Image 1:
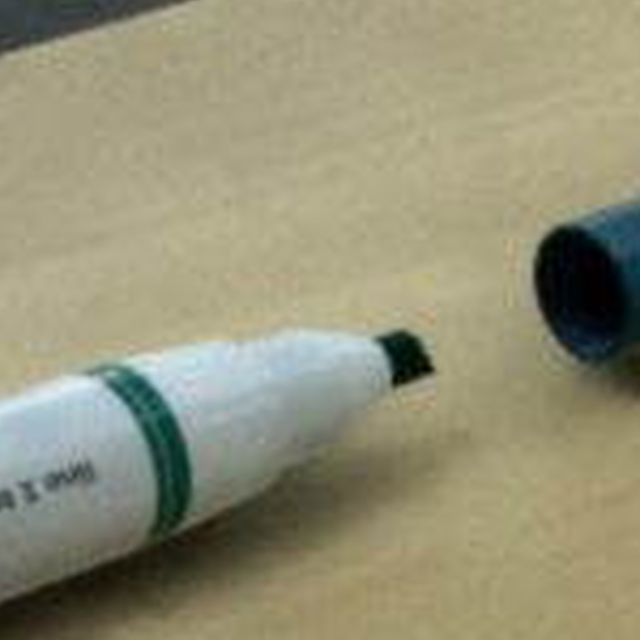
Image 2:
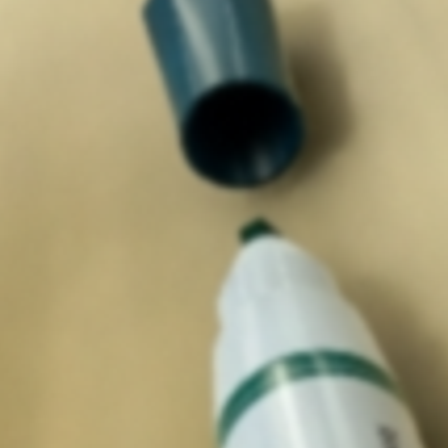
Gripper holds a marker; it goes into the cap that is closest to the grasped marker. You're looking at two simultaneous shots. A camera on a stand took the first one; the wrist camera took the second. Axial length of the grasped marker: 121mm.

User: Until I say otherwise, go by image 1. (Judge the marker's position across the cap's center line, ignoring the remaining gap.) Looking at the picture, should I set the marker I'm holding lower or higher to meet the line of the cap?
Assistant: higher
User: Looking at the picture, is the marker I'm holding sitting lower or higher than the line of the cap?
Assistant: lower
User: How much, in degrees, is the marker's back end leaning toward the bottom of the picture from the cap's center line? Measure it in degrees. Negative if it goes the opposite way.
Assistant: 0
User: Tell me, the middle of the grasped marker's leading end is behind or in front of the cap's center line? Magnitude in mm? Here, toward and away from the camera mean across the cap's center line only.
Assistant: Behind, 2 mm
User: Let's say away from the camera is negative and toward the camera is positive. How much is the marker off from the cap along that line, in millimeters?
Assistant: -2 mm
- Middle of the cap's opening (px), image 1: (581, 294)
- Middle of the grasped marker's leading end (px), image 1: (428, 356)
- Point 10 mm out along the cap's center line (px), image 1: (507, 320)
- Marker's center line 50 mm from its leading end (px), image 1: (32, 497)
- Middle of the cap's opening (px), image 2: (242, 134)
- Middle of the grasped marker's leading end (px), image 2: (262, 233)
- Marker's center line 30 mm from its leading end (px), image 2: (305, 389)
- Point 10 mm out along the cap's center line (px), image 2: (253, 175)
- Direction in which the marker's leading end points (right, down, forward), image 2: [-0.20, -0.50, 0.84]
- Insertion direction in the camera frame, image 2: [-0.20, -0.51, 0.84]
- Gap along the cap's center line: 19 mm
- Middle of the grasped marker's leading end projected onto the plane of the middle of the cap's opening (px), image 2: (240, 149)
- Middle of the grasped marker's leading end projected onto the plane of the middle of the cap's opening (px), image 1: (573, 304)
